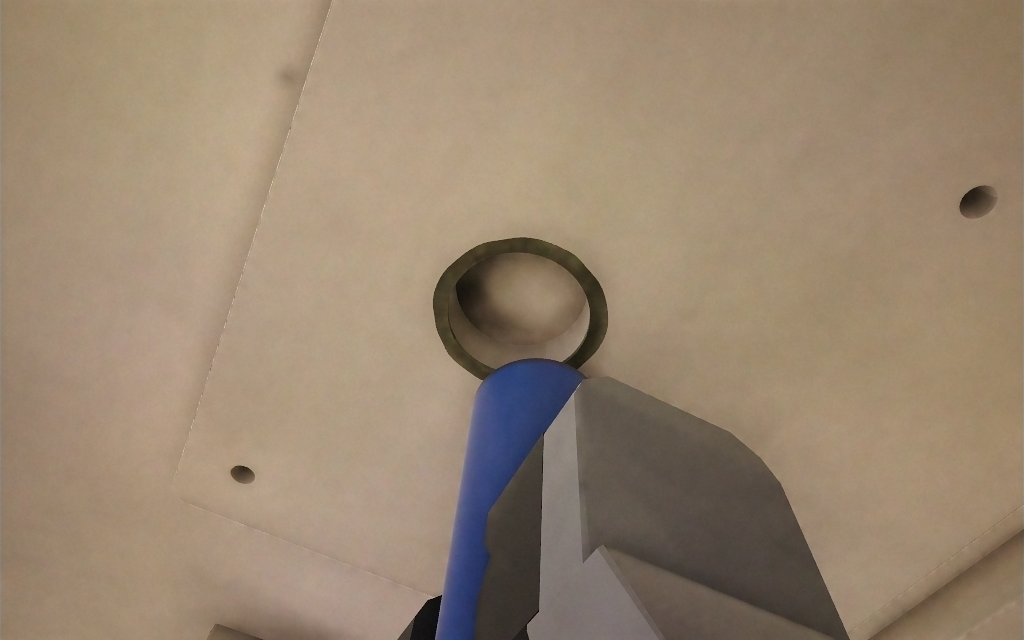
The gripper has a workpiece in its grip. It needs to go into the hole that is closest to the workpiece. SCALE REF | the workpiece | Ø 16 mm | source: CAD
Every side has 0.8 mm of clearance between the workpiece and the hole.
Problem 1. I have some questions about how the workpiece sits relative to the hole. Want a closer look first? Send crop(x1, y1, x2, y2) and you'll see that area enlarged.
crop(310, 220, 710, 620)
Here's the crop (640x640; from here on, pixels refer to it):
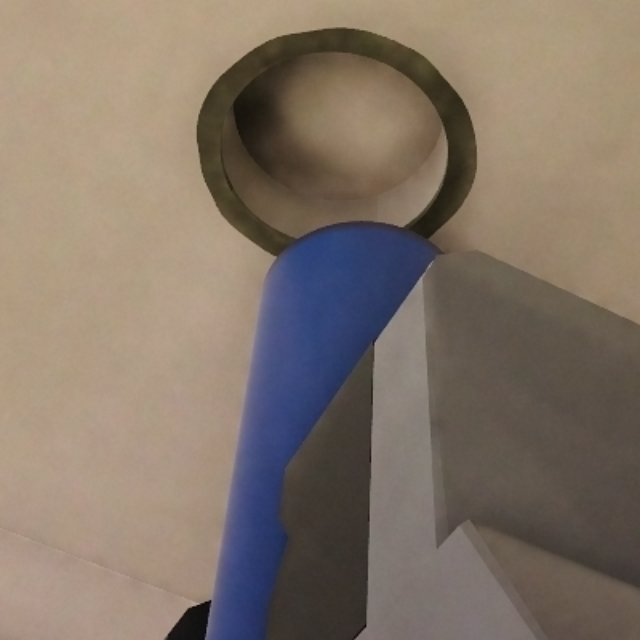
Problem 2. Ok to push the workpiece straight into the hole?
Not yet. Move the workpiece 3.1 mm left and 9.7 mm toward the camera. Then push it straight in.
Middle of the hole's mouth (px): [333, 156]
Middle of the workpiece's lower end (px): [363, 302]
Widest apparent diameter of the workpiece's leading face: 204 px
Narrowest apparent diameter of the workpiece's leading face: 160 px
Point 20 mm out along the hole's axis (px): [316, 318]
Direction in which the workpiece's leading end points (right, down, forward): [0.05, -0.51, 0.86]
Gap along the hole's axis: 5.6 mm
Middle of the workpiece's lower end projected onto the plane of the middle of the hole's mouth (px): [364, 259]
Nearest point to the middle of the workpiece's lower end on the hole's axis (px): [329, 194]
